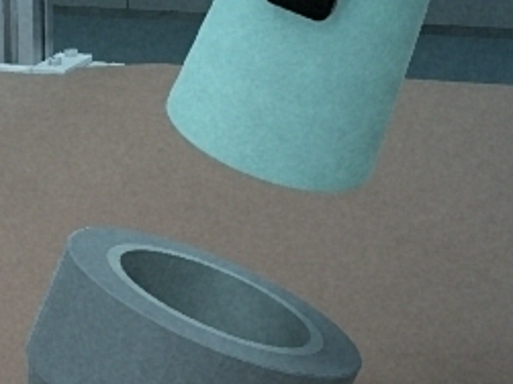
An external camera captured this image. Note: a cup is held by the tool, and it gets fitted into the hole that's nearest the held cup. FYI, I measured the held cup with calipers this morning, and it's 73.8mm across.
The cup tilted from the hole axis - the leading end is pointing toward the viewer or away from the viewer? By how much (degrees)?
Away, 13°
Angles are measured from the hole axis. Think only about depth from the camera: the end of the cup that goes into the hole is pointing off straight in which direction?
Away from the camera
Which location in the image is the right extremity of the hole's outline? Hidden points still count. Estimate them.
[311, 339]
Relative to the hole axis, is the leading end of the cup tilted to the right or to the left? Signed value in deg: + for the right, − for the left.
2
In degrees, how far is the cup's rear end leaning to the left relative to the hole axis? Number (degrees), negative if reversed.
2
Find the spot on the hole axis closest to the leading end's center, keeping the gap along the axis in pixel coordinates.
[287, 139]
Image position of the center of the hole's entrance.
[215, 296]
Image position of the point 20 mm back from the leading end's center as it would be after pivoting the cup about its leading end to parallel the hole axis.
[294, 80]
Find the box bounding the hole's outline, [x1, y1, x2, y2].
[119, 250, 310, 348]
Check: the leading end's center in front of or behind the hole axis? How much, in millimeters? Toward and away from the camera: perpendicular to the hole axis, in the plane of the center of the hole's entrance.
Can't tell exactly from this view: probably between 15 mm in front and 3 mm in front. I'd look again from closer, or from another side.
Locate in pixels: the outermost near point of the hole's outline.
[203, 324]
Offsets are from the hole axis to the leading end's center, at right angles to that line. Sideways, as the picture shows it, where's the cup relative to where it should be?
Too far left
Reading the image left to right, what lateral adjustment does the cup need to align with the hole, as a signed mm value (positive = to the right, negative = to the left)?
+6 mm
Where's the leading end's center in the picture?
[269, 135]
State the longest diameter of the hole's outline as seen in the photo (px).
208 px
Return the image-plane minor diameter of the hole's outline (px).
56 px
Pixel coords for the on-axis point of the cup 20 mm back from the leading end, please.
[290, 82]
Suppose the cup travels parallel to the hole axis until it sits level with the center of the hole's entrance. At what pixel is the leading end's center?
[197, 294]
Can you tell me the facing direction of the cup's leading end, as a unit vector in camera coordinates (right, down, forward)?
[-0.24, 0.78, 0.57]
